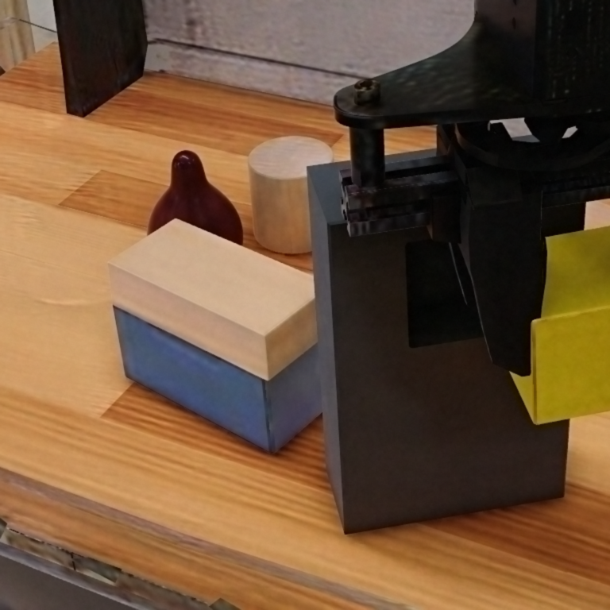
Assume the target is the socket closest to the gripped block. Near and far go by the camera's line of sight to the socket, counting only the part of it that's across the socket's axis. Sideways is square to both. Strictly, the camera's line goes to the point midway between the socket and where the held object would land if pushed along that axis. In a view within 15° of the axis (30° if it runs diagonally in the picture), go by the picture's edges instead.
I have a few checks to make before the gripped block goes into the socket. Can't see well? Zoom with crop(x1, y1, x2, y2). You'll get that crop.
crop(290, 110, 610, 430)
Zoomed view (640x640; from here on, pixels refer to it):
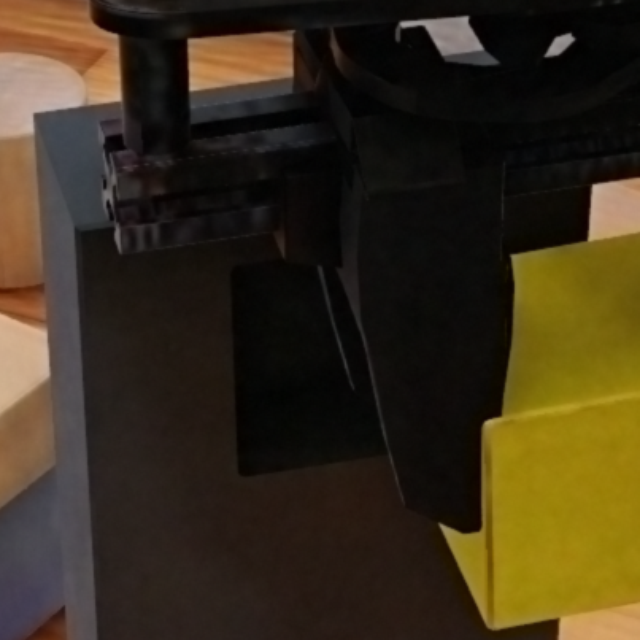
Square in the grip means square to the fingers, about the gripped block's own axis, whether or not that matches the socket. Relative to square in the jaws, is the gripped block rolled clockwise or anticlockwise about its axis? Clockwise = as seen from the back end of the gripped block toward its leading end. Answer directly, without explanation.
anticlockwise
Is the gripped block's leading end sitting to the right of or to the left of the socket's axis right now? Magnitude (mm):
right, 18 mm
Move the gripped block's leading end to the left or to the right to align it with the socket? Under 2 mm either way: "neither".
left
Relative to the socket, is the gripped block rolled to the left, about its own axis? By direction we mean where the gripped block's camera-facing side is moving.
yes
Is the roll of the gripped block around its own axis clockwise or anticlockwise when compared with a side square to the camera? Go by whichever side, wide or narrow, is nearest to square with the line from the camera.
clockwise
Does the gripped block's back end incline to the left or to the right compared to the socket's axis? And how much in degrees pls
left, 1 degree
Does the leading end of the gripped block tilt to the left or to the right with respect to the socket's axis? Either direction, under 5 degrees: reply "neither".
neither
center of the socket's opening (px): (352, 357)
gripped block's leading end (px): (524, 355)
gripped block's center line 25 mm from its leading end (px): (597, 485)
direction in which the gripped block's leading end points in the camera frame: [-0.17, -0.58, 0.80]
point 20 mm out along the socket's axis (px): (401, 458)
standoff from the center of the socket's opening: 4 mm
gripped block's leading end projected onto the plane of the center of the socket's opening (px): (513, 334)
